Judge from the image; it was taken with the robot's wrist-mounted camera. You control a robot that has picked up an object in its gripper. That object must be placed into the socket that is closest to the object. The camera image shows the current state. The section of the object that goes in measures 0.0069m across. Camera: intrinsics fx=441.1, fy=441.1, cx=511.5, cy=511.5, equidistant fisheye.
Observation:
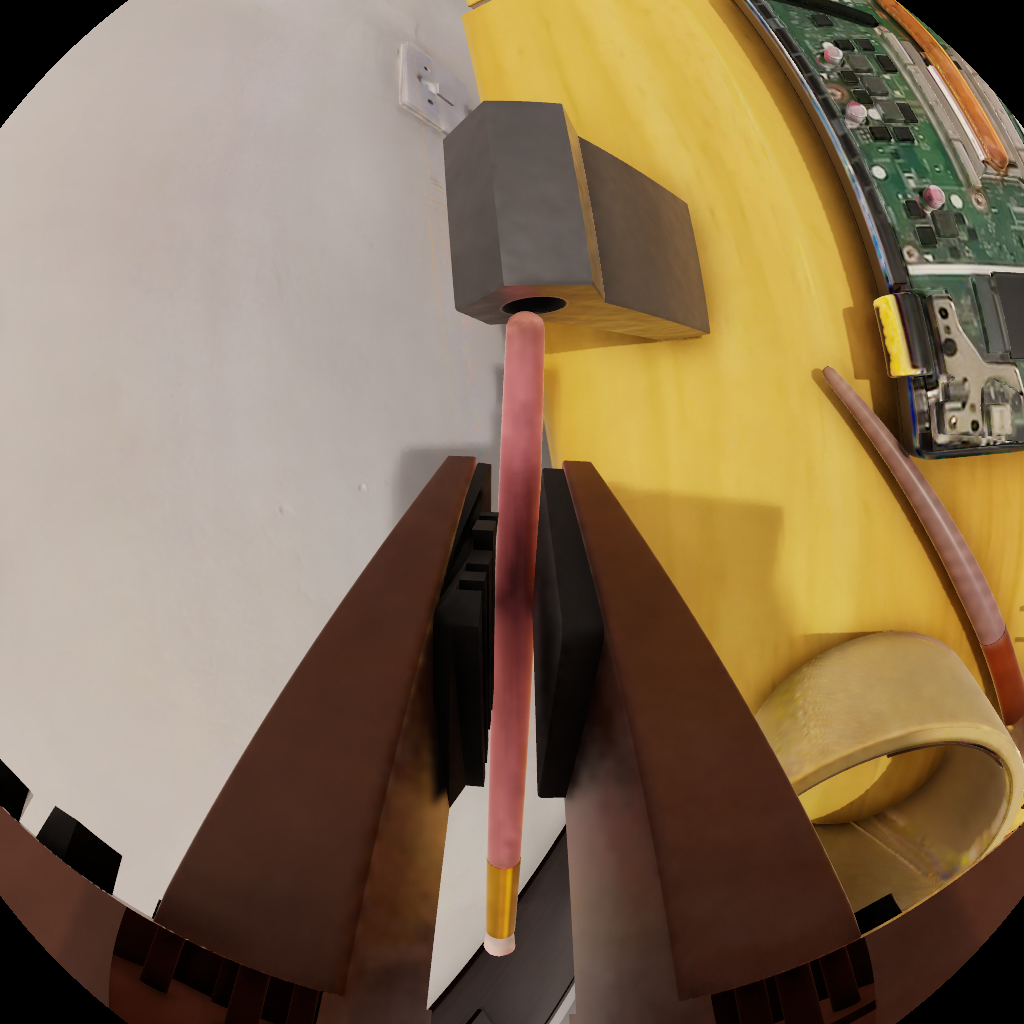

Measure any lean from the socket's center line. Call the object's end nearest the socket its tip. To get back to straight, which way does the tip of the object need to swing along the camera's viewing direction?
Toward the camera
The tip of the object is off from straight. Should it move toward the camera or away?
toward
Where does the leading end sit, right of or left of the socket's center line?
left
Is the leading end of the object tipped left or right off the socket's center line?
right
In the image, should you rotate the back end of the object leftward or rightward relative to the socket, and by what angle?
Rightward, 7°
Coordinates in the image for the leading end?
(526, 314)
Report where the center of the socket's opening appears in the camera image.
(534, 306)
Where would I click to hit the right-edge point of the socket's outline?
(566, 303)
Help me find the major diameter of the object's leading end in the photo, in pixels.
35
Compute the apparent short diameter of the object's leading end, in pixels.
13
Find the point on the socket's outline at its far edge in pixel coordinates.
(534, 314)
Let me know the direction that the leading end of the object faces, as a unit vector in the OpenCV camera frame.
[0.04, -1.00, -0.04]
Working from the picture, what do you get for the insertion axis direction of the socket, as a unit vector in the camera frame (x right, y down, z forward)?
[-0.09, -0.98, -0.18]
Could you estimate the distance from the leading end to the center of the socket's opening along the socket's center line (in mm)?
1.4
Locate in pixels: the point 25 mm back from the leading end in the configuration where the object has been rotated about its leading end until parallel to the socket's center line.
(539, 451)
